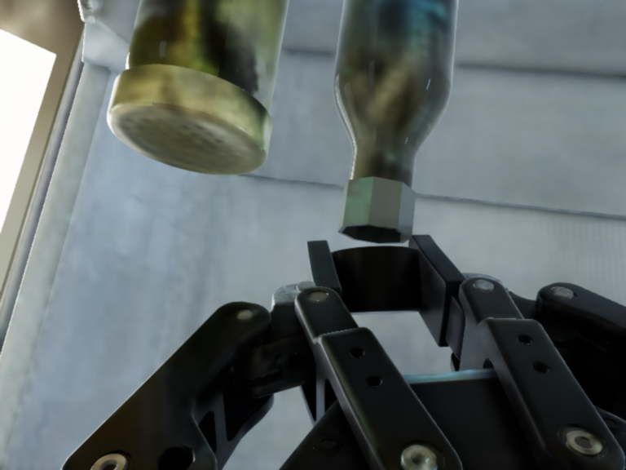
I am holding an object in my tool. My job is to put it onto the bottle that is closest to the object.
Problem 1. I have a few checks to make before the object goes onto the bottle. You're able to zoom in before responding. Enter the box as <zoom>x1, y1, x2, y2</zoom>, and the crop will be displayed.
<zoom>280, 170, 430, 320</zoom>
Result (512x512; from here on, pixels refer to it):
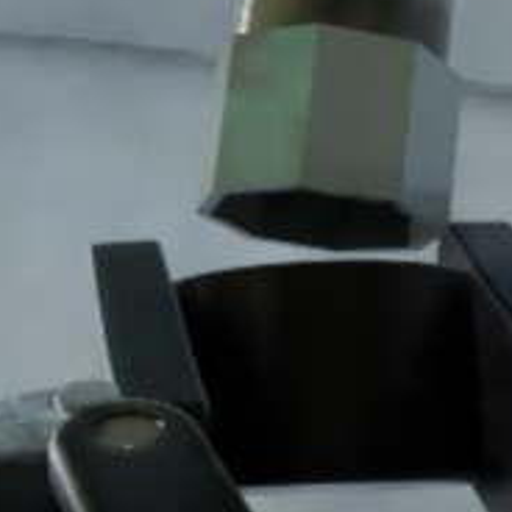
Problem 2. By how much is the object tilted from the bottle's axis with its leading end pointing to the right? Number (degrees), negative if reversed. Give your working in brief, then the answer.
Leading end at [313, 283]
20 mm back along its center line: [325, 489]
If it were straight, that would be at [291, 487]
The difference has a component of 34.5 px to the right
At about 10.55 px/mm, that's 34.5 / 10.55 = 3.3 mm
Its tail end leans asin(3.3 / 20) = 9° that way, so its leading end points to the left
Answer: -9
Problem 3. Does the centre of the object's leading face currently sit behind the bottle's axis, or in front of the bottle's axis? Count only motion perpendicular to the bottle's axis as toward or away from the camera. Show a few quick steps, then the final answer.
Leading end at [313, 283], bottle at [319, 222]
Gap along the axis ≈ 7.1 mm
Pushed straight on, it lands at [321, 214]
Its miss has a component of 8.7 px toward the viewer
Scale that way ≈ 2.5 px/mm
Offset = 8.7 / 2.5 = 3.5 mm
Answer: in front
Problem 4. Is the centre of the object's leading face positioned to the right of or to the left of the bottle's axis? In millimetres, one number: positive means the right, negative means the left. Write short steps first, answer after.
Leading end at [313, 283], bottle at [319, 222]
Gap along the axis ≈ 7.1 mm
Pushed straight on, it lands at [321, 214]
Its miss has a component of 1.0 px to the right
Scale that way ≈ 10.07 px/mm
Offset = 1.0 / 10.07 = 0.1 mm
Answer: +0.1
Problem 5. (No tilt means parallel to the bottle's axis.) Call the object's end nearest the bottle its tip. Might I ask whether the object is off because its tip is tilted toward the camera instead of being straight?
Yes
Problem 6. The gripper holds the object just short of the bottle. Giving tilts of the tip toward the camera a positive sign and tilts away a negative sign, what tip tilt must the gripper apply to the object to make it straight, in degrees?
-4°
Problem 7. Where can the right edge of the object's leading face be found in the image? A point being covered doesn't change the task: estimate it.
[474, 275]
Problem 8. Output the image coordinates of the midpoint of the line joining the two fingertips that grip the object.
[293, 324]
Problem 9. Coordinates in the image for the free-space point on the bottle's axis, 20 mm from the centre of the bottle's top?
[297, 418]
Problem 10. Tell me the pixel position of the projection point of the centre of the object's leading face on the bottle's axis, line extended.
[311, 290]
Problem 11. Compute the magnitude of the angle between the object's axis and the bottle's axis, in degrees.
10°
